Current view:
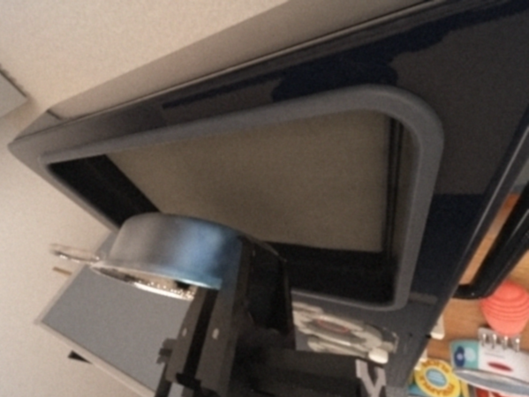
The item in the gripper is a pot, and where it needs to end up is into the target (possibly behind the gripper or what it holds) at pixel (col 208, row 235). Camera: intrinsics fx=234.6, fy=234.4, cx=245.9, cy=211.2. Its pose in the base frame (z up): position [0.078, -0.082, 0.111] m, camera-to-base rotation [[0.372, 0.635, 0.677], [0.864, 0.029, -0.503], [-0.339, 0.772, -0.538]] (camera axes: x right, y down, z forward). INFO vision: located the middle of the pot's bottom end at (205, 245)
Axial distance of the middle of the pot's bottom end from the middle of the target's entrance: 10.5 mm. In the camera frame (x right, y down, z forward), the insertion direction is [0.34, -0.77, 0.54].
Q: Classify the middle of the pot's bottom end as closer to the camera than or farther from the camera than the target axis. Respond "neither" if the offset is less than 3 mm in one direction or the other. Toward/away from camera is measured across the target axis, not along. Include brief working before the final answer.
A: Leading end at (205, 245), target at (208, 235)
Gap along the axis ≈ 10.5 mm
Pushed straight in, it lands at (212, 231)
Its miss has a component of 5.2 px closer to the camera
Scale that way ≈ 0.64 px/mm
Offset = 5.2 / 0.64 = 8.1 mm
Final answer: Closer
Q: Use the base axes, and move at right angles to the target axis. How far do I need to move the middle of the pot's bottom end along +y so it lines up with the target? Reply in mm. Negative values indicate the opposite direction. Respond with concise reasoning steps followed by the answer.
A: Move right ≈ -1.4 mm, along [0.68, 0.73, 0.00]
Move farther from the camera ≈ 8.2 mm, along [0.73, -0.68, 0.00]
y: -1.4 × 0.73 + 8.2 × -0.68 = -6.6 mm
Final answer: -6.6
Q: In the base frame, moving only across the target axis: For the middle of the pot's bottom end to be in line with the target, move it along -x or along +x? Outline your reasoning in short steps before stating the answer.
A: Move right ≈ -1.4 mm, along [0.68, 0.73, 0.00]
Move farther from the camera ≈ 8.2 mm, along [0.73, -0.68, 0.00]
x: -1.4 × 0.68 + 8.2 × 0.73 = 5.0 mm
Final answer: +x
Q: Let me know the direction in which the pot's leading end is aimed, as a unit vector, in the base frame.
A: [-0.19, -0.08, -0.98]
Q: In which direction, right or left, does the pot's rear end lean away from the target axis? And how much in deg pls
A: Right, 11°
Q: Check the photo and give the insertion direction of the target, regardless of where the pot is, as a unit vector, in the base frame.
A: [0.00, 0.00, -1.00]
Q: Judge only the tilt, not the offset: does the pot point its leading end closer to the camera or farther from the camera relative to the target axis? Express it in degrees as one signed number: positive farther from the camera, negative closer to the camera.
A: -5
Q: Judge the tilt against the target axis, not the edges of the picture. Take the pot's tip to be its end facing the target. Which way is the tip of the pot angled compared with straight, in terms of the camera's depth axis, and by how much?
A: Toward the camera, 5°
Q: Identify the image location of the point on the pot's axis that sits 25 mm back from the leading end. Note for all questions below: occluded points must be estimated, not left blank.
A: (193, 287)
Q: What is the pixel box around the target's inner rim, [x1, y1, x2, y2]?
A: [37, 98, 426, 311]
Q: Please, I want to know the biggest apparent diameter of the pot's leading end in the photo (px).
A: 155 px
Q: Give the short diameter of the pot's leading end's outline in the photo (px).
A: 43 px
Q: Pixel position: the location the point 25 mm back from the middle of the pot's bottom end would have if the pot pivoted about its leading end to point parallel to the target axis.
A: (186, 284)
